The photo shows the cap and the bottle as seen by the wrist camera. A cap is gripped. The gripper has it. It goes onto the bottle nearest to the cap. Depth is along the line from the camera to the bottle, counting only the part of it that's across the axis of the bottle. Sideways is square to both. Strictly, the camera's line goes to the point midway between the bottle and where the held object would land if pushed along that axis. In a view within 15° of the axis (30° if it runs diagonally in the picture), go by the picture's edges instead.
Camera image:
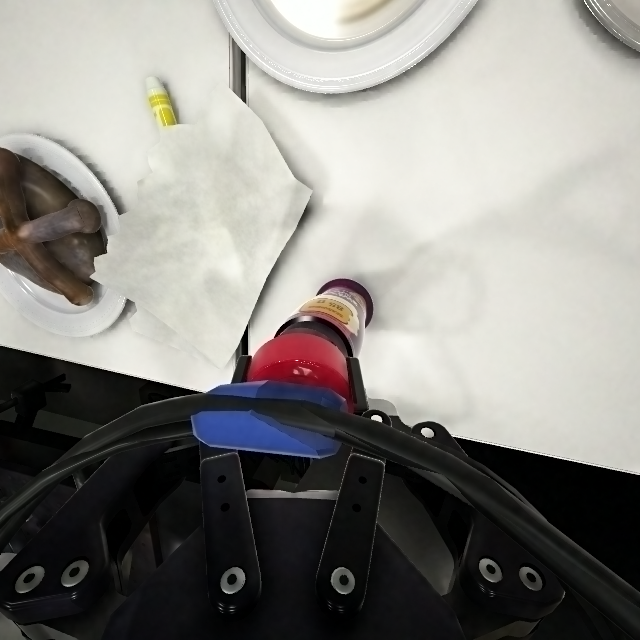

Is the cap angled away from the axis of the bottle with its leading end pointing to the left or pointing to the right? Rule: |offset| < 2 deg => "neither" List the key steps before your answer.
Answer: Leading end at (299, 374)
10 mm back along its center line: (298, 387)
If it were straight, that would be at (293, 383)
The difference has a component of 6.7 px to the right
At about 2.09 px/mm, that's 6.7 / 2.09 = 3.2 mm
Its rear end leans asin(3.2 / 10) = 19° that way, so its leading end points to the left
Answer: Left
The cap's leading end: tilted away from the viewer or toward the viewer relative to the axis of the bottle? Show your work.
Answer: Leading end at (299, 374)
10 mm back along its center line: (298, 387)
If it were straight, that would be at (293, 383)
The difference has a component of 0.7 px away from the viewer
At about 1.74 px/mm, that's 0.7 / 1.74 = 0.4 mm
Its rear end leans asin(0.4 / 10) = 2° that way, so its leading end points toward the viewer
Answer: Toward
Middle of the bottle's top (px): (305, 365)
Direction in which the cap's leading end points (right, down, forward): [-0.01, -0.51, 0.86]
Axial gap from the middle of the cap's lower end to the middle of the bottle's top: 10.0 mm
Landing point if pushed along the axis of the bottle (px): (305, 365)
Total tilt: 19 deg
